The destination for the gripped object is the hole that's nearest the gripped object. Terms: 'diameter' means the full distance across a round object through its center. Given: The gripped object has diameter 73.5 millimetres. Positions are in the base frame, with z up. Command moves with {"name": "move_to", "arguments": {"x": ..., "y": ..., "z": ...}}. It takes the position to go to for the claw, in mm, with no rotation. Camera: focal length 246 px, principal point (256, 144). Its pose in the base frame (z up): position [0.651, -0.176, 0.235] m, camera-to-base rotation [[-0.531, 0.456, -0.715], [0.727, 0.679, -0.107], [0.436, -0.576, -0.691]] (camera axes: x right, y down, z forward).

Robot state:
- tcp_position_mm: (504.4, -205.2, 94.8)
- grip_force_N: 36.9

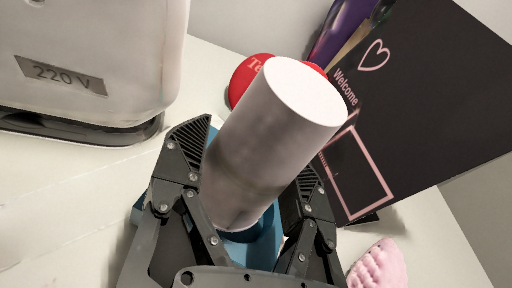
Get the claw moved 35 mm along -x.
{"name": "move_to", "arguments": {"x": 469.4, "y": -205.2, "z": 94.8}}
